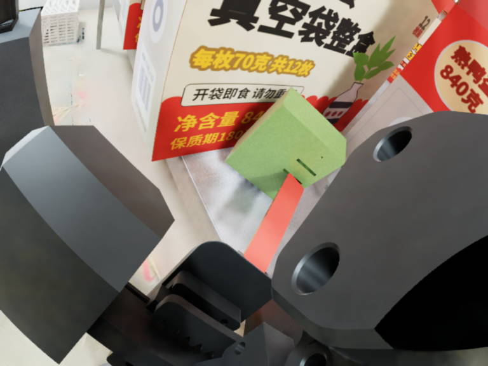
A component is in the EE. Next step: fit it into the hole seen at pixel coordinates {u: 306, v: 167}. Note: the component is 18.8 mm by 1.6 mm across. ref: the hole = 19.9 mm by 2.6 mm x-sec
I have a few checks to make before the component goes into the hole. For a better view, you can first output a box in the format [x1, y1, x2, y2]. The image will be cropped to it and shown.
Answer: [240, 110, 360, 230]
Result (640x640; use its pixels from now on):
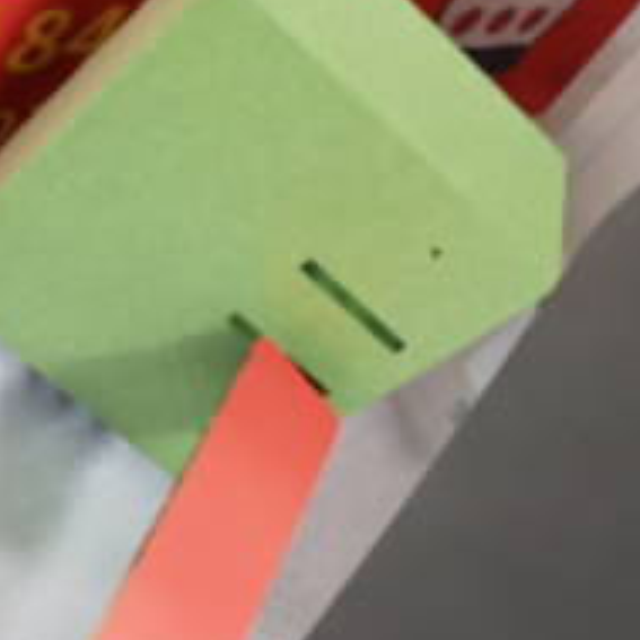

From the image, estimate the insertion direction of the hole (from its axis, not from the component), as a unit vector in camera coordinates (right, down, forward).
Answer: [0.34, -0.68, 0.65]

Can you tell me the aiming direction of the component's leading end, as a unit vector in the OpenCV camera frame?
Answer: [0.45, -0.63, 0.63]

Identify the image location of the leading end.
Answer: (299, 378)

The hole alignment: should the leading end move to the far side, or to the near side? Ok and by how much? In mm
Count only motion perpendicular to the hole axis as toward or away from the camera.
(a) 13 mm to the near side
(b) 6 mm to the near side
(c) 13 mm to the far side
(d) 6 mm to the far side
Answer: a

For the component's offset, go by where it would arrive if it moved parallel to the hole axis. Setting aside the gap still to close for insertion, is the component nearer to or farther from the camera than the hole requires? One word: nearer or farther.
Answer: farther

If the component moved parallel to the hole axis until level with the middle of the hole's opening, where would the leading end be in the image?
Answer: (305, 360)

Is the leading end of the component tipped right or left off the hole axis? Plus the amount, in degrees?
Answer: Right, 6°

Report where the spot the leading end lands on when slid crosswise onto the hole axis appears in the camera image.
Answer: (348, 324)

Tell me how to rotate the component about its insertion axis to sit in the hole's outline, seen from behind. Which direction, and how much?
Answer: Counterclockwise, 5 degrees

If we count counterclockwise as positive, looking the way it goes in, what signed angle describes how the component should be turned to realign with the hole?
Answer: 5°

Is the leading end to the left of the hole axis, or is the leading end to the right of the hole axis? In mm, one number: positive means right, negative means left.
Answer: -5

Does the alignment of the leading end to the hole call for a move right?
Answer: Yes

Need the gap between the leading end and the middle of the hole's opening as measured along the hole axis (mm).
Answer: 4 mm

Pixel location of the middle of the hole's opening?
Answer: (353, 307)
